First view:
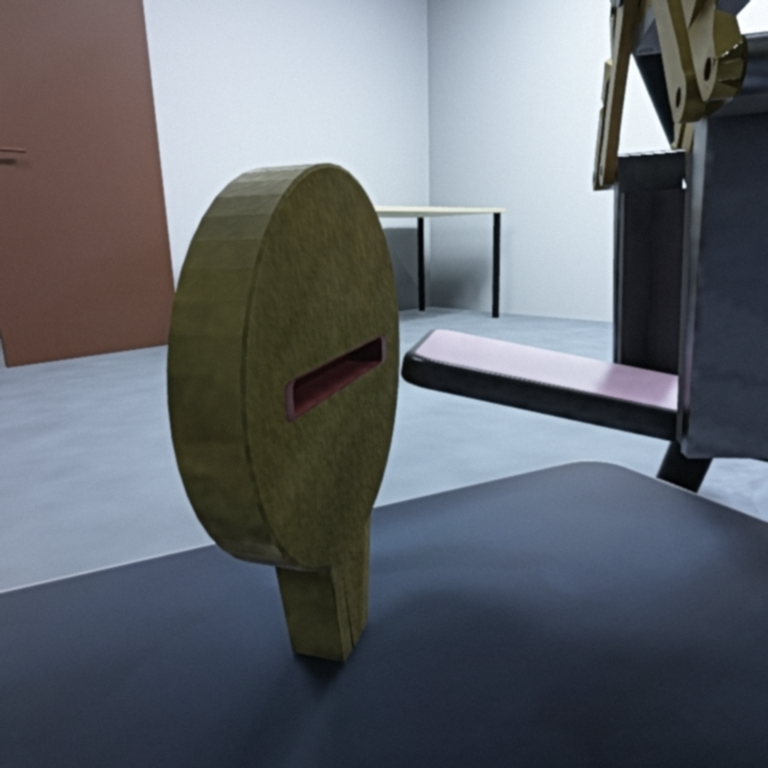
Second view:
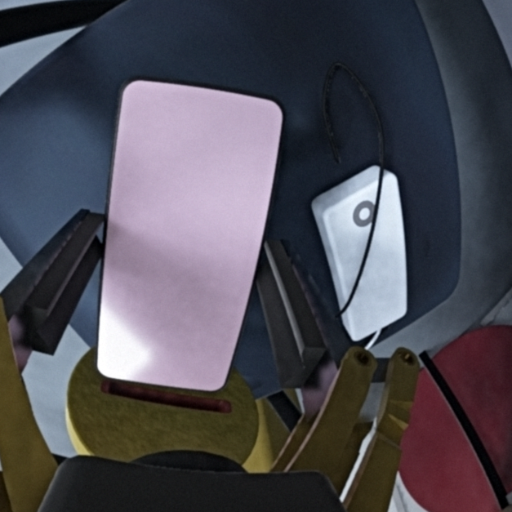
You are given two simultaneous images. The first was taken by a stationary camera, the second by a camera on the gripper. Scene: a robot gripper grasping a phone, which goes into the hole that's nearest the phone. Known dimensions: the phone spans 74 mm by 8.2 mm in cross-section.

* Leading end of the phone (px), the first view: (415, 350)
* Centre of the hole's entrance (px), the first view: (345, 369)
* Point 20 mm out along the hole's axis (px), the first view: (406, 372)
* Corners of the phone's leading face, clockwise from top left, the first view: (401, 352), (429, 327), (425, 347), (396, 380)
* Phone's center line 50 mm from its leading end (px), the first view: (572, 382)
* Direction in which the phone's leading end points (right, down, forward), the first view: [-0.97, -0.21, 0.14]
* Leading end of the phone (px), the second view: (159, 383)
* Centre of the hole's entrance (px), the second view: (168, 398)
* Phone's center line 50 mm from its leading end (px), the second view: (172, 307)
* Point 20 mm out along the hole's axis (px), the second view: (177, 380)
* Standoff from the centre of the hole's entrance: 20 mm
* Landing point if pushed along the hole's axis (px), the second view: (151, 402)
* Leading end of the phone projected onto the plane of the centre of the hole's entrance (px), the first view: (356, 348)
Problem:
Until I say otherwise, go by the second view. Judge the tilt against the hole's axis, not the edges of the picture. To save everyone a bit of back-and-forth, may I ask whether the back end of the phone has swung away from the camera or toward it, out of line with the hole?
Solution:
Away
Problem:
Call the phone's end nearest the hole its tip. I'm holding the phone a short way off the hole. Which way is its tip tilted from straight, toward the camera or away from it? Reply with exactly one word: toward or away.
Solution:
toward
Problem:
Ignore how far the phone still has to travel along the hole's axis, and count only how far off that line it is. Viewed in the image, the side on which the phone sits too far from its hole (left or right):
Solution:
Left
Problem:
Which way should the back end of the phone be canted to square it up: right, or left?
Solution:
It should be canted right.
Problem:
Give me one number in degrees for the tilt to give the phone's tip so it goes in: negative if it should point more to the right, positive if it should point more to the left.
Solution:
+10°
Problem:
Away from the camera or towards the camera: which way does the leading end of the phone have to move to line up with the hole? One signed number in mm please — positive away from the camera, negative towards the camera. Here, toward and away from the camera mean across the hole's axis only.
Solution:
8
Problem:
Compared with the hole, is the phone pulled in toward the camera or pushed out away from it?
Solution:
Pulled in
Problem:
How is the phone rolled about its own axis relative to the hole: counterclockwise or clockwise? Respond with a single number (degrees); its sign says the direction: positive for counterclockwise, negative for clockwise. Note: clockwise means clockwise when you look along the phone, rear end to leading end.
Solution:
-3
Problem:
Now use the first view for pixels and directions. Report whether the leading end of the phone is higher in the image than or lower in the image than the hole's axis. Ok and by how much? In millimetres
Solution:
Higher, 7 mm
